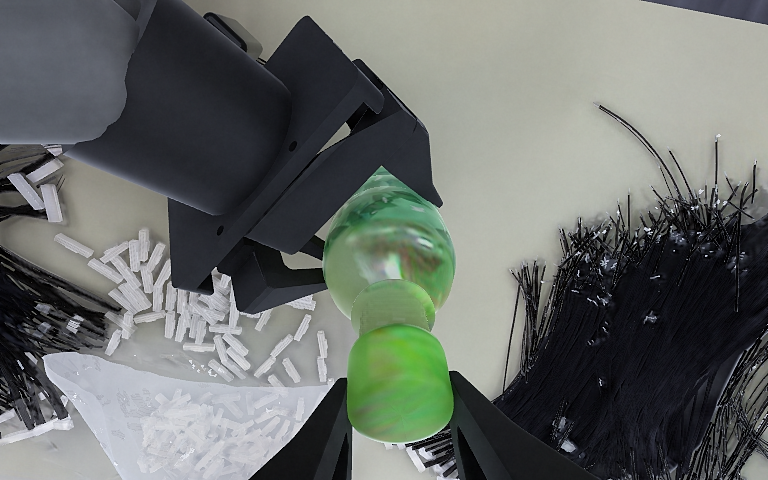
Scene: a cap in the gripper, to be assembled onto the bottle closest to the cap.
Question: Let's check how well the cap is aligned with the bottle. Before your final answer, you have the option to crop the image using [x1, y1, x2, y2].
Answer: [310, 260, 480, 430]
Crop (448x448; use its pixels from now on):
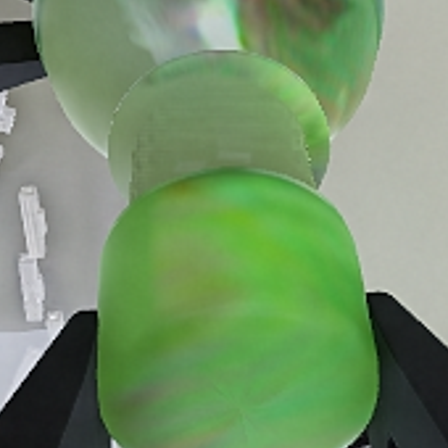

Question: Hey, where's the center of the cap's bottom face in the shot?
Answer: [227, 259]

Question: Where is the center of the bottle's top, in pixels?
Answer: [225, 233]

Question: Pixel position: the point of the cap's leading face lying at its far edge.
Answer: [232, 342]

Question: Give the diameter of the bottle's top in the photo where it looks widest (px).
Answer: 196

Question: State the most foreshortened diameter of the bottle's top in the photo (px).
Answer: 156

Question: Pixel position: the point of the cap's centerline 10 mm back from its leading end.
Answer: [233, 331]

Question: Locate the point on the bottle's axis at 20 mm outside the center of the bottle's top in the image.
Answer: [232, 359]

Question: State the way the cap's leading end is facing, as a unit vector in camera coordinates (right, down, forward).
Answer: [-0.04, -0.51, 0.86]

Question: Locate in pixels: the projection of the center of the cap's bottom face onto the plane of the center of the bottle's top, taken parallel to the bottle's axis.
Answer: [225, 228]

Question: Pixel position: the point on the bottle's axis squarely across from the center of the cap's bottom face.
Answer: [227, 264]

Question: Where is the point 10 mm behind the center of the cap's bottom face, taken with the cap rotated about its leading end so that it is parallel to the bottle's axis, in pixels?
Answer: [231, 322]

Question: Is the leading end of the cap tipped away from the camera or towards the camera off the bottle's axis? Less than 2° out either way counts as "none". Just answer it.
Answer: towards

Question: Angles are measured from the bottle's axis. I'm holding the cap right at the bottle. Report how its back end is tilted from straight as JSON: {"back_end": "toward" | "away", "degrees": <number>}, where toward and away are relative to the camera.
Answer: {"back_end": "away", "degrees": 8}
